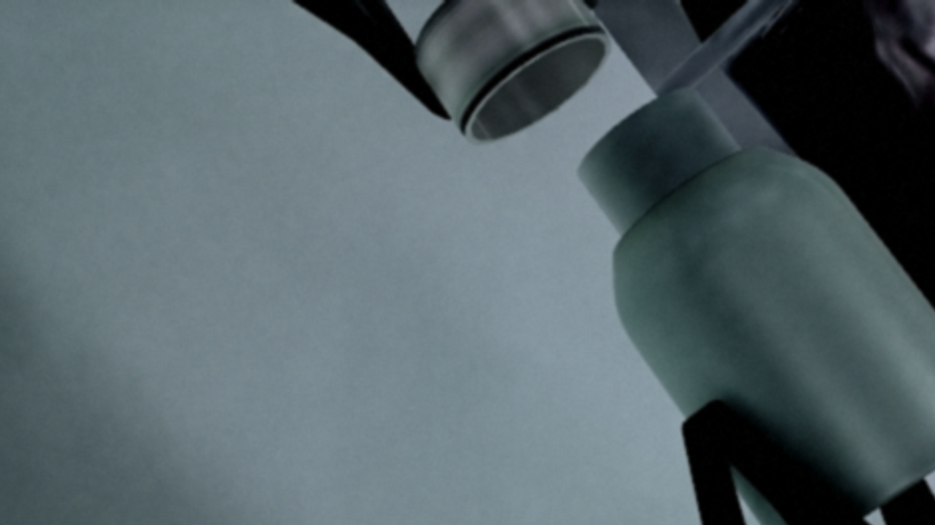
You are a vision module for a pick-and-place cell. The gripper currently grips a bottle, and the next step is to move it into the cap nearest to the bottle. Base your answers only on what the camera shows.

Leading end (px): (637, 134)
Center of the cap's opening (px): (538, 90)
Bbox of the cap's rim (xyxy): [471, 38, 605, 140]
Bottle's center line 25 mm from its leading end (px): (687, 202)
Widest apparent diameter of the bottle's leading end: 147 px
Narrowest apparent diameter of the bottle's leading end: 39 px
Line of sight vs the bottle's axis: 74°
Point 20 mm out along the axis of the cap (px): (575, 143)
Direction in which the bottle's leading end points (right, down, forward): [-0.54, -0.80, 0.27]
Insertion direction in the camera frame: [-0.52, -0.81, 0.26]
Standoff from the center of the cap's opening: 28 mm
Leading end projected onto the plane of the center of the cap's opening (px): (585, 60)
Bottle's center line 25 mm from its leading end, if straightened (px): (686, 203)

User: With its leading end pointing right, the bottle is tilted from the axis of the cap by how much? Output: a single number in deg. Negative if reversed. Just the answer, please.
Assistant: -1

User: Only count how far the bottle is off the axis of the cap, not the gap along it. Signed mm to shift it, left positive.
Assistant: 16 mm

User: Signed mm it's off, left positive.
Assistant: -16 mm
